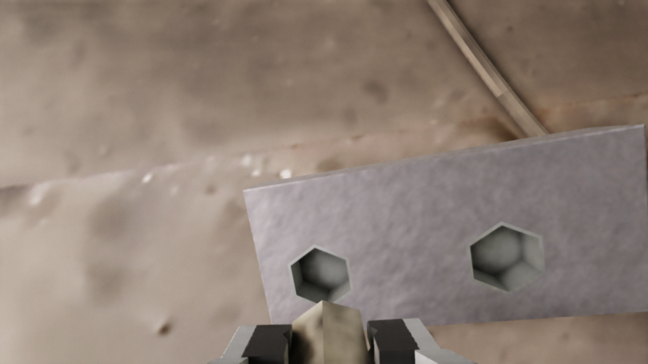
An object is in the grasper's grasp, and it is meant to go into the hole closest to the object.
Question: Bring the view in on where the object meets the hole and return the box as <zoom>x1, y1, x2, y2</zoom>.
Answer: <zoom>260, 174, 450, 364</zoom>
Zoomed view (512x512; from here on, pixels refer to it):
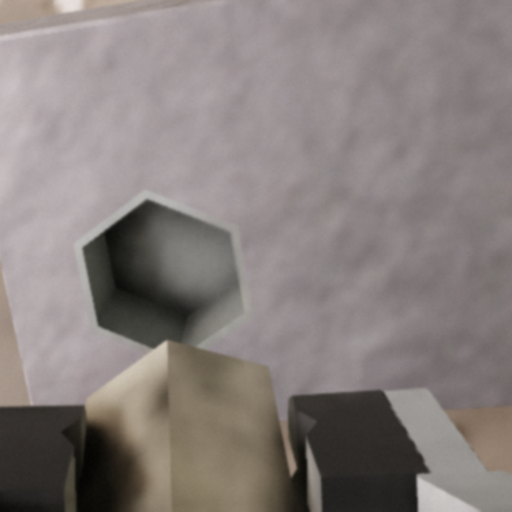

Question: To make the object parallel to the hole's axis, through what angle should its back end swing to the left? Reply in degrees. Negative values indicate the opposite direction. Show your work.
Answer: Leading end at (187, 423)
10 mm back along its center line: (191, 504)
If it were straight, that would be at (174, 489)
The difference has a component of 20.6 px to the right
At about 9.99 px/mm, that's 20.6 / 9.99 = 2.1 mm
Its back end leans asin(2.1 / 10) = 12° that way, so its leading end points to the left
Answer: 12

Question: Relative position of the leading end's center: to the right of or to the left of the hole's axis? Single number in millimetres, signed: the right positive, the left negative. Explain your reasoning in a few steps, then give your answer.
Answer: Leading end at (187, 423), hole at (162, 279)
Gap along the axis ≈ 36.5 mm
Pushed straight in, it lands at (215, 272)
Its miss has a component of 49.4 px to the right
Scale that way ≈ 6.15 px/mm
Offset = 49.4 / 6.15 = 8.0 mm
Answer: 8.0

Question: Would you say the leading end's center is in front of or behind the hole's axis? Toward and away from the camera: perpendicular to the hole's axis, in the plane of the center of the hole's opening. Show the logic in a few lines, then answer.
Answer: Leading end at (187, 423), hole at (162, 279)
Gap along the axis ≈ 36.5 mm
Pushed straight in, it lands at (215, 272)
Its miss has a component of 22.0 px toward the viewer
Scale that way ≈ 5.66 px/mm
Offset = 22.0 / 5.66 = 3.9 mm
Answer: In front

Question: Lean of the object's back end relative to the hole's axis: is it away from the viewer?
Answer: Yes
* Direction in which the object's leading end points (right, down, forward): [-0.03, -0.31, 0.95]
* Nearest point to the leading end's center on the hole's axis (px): (112, 430)
